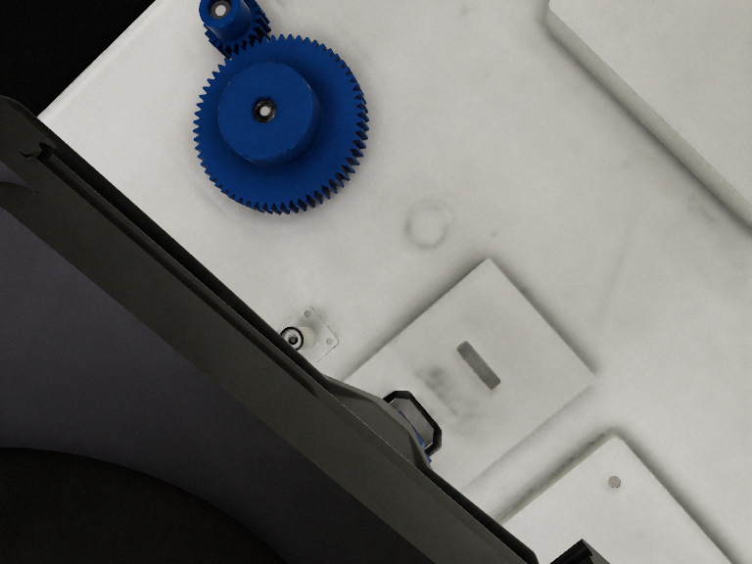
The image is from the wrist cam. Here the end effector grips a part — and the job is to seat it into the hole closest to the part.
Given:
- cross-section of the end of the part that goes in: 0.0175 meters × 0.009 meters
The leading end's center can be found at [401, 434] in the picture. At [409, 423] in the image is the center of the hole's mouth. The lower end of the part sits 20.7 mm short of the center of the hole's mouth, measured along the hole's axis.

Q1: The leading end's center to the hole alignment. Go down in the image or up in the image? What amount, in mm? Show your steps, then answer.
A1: Leading end at [401, 434], hole at [409, 423]
Gap along the axis ≈ 20.7 mm
Pushed straight in, it lands at [411, 424]
Its miss has a component of 0.4 px down in the image
Scale that way ≈ 3.17 px/mm
Offset = 0.4 / 3.17 = 0.1 mm
Answer: 0.1 mm up
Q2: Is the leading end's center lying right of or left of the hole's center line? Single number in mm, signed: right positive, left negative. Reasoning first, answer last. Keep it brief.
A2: Leading end at [401, 434], hole at [409, 423]
Gap along the axis ≈ 20.7 mm
Pushed straight in, it lands at [411, 424]
Its miss has a component of 1.7 px right
Scale that way ≈ 3.09 px/mm
Offset = 1.7 / 3.09 = 0.6 mm
Answer: +0.6
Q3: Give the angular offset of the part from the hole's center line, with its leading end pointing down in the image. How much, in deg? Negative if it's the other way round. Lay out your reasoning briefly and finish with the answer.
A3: Leading end at [401, 434]
10 mm back along its center line: [391, 443]
If it were straight, that would be at [395, 440]
The difference has a component of 2.3 px down in the image
At about 3.75 px/mm, that's 2.3 / 3.75 = 0.6 mm
Its back end leans asin(0.6 / 10) = 3° that way, so its leading end points up in the image
Answer: -3
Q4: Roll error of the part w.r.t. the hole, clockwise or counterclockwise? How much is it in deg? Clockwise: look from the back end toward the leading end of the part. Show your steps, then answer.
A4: Across its leading end, its midline runs from [381, 410] to [420, 459]
Matched to the hole, that would run from [381, 410] to [420, 459]
So it's rolled about 0°
Answer: 0°
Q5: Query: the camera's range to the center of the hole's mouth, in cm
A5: 20.3 cm
